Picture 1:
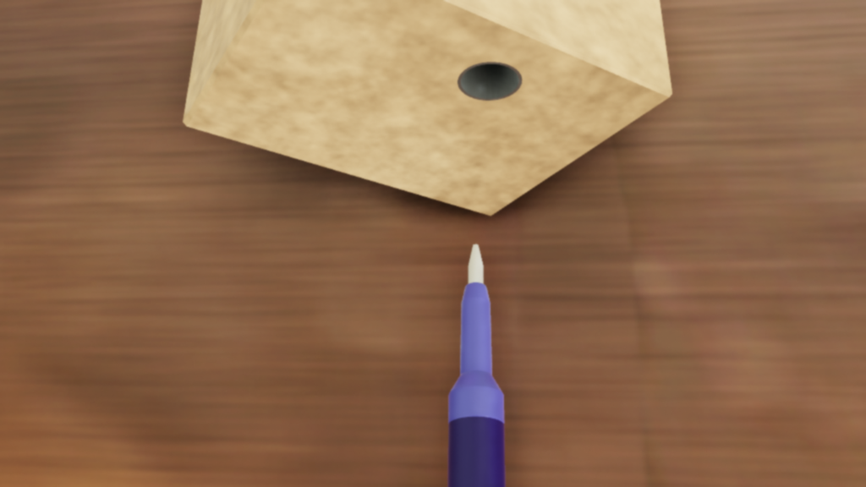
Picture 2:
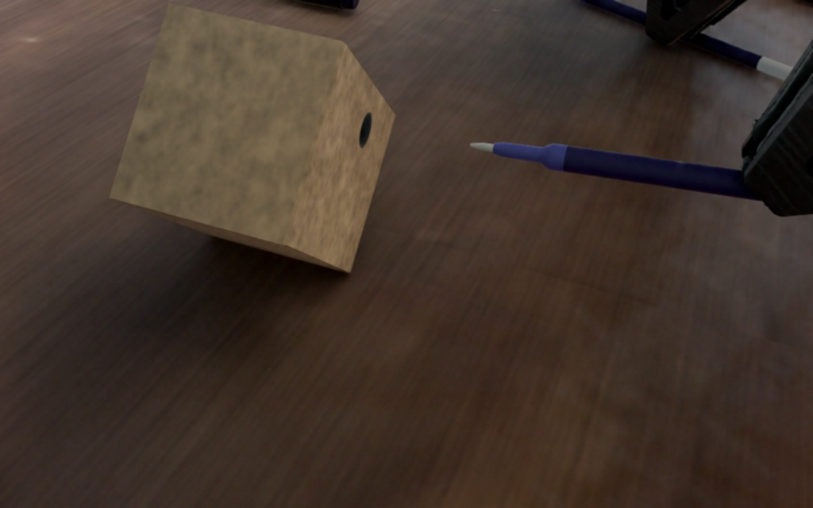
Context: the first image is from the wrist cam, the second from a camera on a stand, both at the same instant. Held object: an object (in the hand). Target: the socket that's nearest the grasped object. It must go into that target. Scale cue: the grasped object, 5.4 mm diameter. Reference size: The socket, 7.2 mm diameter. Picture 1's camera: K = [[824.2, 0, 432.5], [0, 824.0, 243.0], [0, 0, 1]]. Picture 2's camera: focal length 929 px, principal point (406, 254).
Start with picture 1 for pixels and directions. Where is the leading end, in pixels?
(475, 245)
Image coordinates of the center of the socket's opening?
(489, 81)
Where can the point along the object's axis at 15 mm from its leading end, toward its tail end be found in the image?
(476, 376)
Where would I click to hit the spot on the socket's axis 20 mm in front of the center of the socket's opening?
(493, 227)
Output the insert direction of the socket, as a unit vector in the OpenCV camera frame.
[0.01, -0.91, 0.42]
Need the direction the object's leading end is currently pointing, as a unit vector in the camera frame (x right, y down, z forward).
[0.02, -0.86, 0.51]
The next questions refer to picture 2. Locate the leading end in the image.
(470, 144)
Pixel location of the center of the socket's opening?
(365, 130)
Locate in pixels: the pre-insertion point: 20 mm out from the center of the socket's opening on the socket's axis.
(453, 151)
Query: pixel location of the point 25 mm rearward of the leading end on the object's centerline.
(590, 162)
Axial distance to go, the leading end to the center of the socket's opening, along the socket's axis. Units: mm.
23.7 mm
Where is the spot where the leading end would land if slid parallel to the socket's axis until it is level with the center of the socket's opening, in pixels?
(363, 119)
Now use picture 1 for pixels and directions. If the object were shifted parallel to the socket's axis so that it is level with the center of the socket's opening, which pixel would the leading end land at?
(473, 66)
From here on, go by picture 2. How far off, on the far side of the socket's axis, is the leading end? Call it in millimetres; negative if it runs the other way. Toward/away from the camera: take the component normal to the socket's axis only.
-3.1
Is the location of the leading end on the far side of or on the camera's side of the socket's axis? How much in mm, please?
3.1 mm to the camera's side
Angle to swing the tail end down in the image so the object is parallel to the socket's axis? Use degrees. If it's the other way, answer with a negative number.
5
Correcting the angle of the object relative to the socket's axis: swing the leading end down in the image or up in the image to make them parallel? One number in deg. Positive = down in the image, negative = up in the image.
-5
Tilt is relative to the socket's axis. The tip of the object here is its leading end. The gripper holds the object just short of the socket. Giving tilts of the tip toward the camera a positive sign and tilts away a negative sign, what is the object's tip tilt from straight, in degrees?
-3°
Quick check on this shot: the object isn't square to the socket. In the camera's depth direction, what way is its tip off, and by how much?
Away from the camera, 3°
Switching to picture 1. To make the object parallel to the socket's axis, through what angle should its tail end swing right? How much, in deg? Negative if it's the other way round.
0
